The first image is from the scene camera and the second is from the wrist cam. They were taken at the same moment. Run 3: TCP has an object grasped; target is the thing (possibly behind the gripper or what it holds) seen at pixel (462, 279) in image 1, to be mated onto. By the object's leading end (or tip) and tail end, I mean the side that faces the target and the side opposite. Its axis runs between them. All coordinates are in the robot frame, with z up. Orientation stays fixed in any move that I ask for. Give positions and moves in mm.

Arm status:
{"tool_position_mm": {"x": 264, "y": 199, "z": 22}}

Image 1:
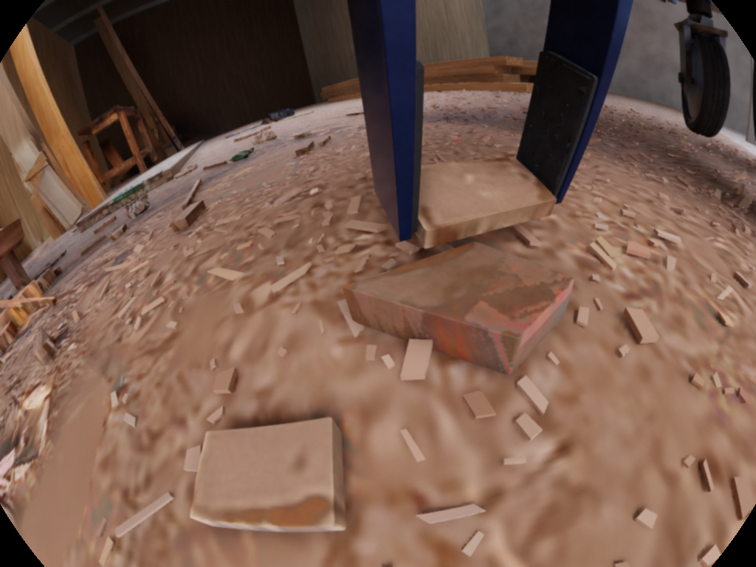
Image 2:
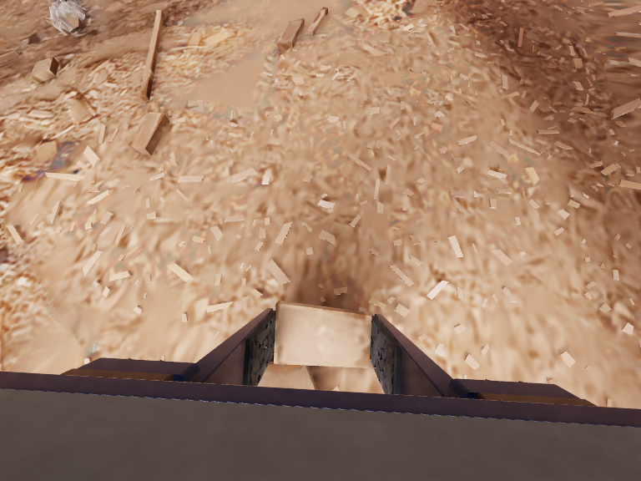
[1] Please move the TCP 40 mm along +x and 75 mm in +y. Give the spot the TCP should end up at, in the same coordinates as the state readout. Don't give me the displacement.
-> {"x": 304, "y": 274, "z": 22}
